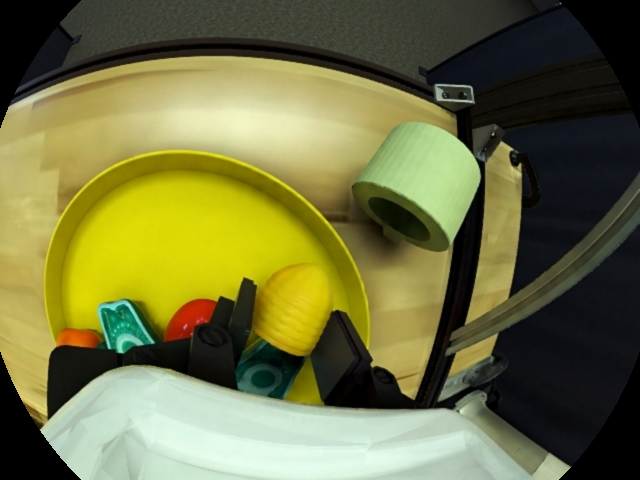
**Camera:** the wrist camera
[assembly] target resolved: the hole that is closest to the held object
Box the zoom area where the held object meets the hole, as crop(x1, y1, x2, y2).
crop(180, 110, 480, 410)
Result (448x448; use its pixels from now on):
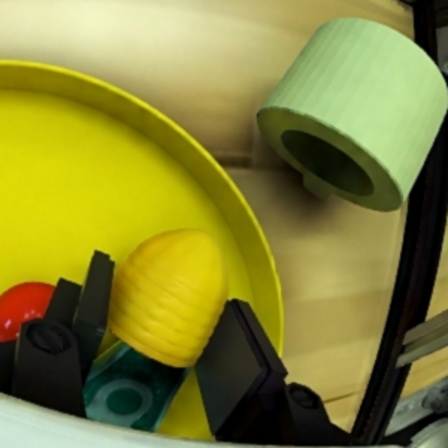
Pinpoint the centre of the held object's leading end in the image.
[207, 232]
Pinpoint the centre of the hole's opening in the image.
[326, 164]
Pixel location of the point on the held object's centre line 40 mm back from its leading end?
[147, 328]
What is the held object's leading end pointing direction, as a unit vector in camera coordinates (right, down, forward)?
[0.53, -0.84, 0.12]
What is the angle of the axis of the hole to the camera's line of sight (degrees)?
72°
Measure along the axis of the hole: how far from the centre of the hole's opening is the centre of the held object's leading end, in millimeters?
43.8 mm
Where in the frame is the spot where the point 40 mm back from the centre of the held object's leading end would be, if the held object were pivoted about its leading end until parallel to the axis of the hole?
[143, 323]
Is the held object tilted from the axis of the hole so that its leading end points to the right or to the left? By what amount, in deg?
left, 3°
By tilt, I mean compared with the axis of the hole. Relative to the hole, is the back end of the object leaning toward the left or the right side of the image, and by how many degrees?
Toward the right side, 3 degrees
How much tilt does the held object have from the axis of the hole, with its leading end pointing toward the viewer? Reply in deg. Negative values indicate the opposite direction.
-3
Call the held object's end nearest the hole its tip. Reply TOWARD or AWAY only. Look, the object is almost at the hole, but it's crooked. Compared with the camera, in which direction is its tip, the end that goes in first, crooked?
AWAY
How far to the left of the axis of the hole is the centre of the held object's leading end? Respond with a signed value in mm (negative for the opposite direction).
21.3
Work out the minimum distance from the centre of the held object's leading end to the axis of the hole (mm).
21.3 mm
